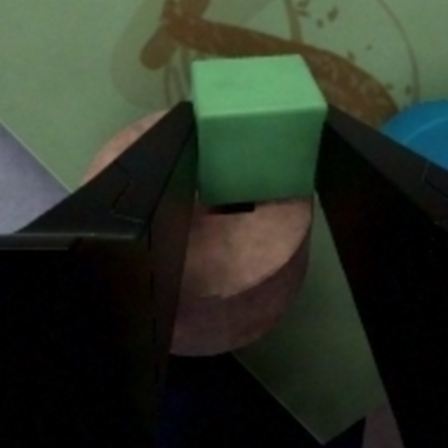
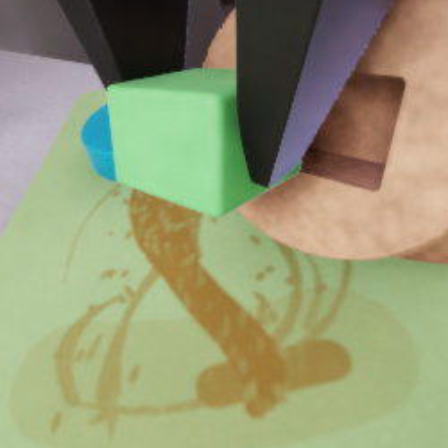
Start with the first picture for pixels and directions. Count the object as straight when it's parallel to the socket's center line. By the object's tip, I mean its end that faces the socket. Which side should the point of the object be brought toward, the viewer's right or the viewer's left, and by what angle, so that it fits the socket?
The viewer's right, 3.3°
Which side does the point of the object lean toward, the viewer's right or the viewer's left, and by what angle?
The viewer's left, 3.3°
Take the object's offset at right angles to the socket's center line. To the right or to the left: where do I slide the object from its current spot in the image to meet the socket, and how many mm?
To the left, 13.5 mm
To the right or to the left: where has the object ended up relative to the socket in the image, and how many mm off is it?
To the right, 13.5 mm
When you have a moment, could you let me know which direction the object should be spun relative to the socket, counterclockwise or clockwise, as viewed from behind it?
Clockwise
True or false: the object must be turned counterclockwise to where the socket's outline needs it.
False
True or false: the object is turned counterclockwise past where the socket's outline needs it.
True
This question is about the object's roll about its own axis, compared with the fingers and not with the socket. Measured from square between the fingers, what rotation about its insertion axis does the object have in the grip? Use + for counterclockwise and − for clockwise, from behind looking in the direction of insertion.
6.1°
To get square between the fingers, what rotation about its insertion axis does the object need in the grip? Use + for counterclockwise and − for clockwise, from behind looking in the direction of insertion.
-6.1°
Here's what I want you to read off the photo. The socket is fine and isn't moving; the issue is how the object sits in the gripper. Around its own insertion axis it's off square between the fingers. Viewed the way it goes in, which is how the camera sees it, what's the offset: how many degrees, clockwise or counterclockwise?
6.1 degrees counterclockwise
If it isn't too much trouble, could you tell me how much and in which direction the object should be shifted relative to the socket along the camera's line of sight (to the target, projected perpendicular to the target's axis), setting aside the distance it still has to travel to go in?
0.7 mm toward the camera
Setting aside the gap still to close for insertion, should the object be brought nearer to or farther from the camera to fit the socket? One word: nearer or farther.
nearer
